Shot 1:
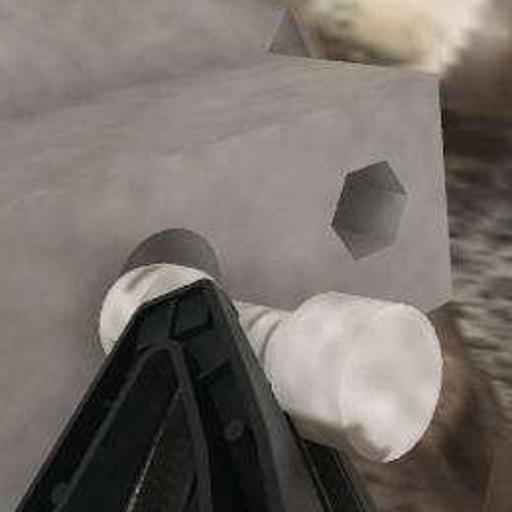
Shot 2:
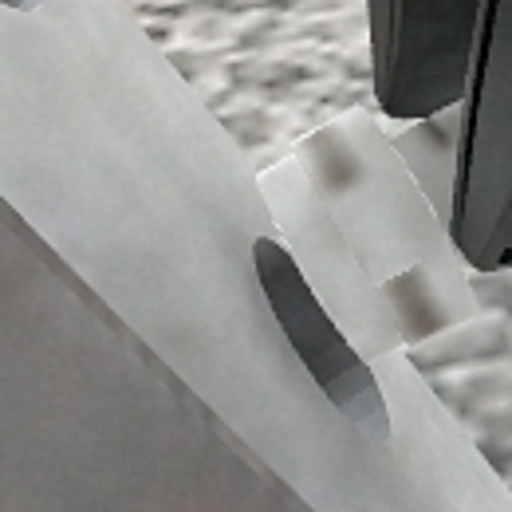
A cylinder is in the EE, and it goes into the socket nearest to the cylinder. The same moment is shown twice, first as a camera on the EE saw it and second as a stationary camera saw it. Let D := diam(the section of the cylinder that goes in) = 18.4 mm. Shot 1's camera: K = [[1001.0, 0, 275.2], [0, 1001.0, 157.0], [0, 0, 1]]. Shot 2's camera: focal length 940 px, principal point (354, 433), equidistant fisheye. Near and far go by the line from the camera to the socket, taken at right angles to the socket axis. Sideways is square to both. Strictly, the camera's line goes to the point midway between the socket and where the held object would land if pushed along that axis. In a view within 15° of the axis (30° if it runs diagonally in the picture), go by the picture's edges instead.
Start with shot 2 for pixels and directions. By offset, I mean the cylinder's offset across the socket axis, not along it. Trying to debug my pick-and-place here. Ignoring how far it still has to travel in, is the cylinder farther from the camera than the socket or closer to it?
Closer
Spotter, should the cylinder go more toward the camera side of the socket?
No
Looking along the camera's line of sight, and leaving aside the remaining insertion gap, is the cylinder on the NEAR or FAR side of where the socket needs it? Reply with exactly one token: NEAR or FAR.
NEAR
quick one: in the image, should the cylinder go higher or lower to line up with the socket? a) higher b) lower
b
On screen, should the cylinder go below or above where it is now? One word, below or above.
below
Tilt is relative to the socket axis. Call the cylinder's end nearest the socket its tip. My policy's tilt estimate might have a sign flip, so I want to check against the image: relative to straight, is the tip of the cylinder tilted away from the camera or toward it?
The tip is tilted toward the camera.
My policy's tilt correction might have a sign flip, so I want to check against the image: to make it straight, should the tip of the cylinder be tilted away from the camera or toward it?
The tip should be tilted away from the camera.
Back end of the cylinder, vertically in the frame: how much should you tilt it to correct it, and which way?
2.4°, up
